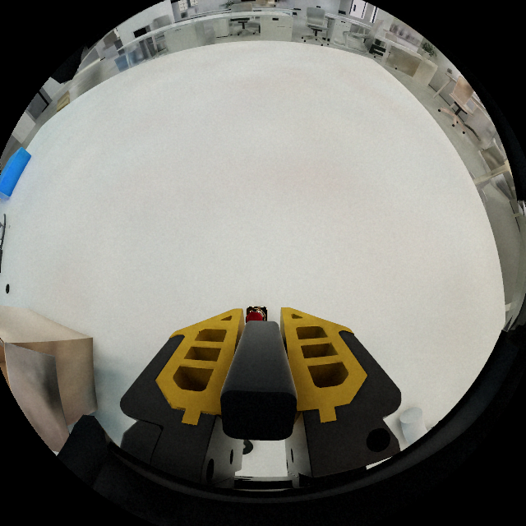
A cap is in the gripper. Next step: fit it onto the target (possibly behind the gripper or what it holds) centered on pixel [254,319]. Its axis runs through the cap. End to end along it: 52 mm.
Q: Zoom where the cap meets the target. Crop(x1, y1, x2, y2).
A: crop(190, 290, 290, 390)
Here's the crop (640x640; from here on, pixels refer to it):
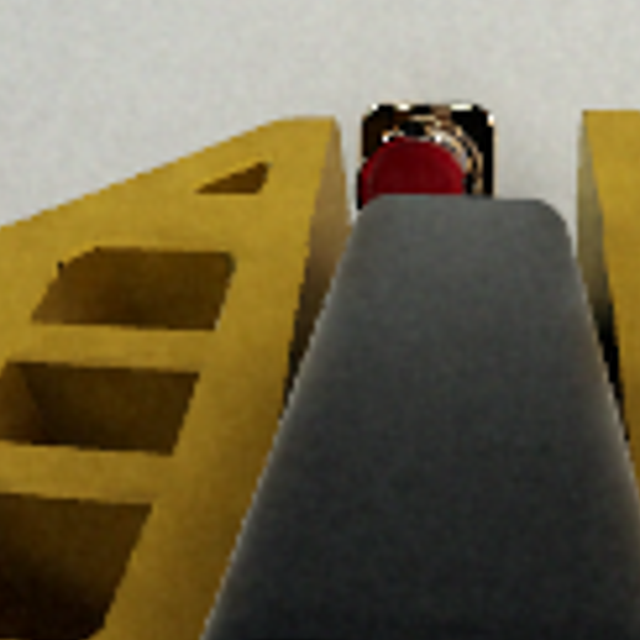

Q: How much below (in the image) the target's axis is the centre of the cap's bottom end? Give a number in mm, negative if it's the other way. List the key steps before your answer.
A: Leading end at [458, 298], target at [413, 190]
Gap along the axis ≈ 9.7 mm
Pushed straight on, it lands at [458, 280]
Its miss has a component of 90.8 px toward the bottom of the picture
Scale that way ≈ 12.88 px/mm
Offset = 90.8 / 12.88 = 7.0 mm
Answer: 7.0

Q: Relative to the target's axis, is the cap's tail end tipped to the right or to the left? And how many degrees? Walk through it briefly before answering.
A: Leading end at [458, 298]
30 mm back along its center line: [449, 505]
If it were straight, that would be at [458, 390]
The difference has a component of 8.9 px to the left
At about 22.22 px/mm, that's 8.9 / 22.22 = 0.4 mm
Its tail end leans asin(0.4 / 30) = 1° that way, so its leading end points to the right
Answer: left, 1 deg

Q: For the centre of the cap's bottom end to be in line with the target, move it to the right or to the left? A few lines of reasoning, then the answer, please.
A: Leading end at [458, 298], target at [413, 190]
Gap along the axis ≈ 9.7 mm
Pushed straight on, it lands at [458, 280]
Its miss has a component of 45.0 px to the right
Scale that way ≈ 13.16 px/mm
Offset = 45.0 / 13.16 = 3.4 mm
Answer: left

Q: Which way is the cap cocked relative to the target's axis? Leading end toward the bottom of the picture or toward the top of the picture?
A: up

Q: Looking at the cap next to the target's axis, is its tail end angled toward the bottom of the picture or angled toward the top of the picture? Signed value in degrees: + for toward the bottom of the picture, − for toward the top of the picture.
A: 11

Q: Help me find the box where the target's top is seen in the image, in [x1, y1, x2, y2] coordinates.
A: [352, 129, 475, 250]

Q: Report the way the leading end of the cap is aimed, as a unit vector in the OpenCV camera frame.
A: [0.01, 0.04, 1.00]

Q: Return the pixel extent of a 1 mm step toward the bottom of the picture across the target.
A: 12.9

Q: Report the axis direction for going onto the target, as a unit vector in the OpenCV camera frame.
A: [-0.01, 0.24, 0.97]

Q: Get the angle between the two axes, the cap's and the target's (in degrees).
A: 11 deg
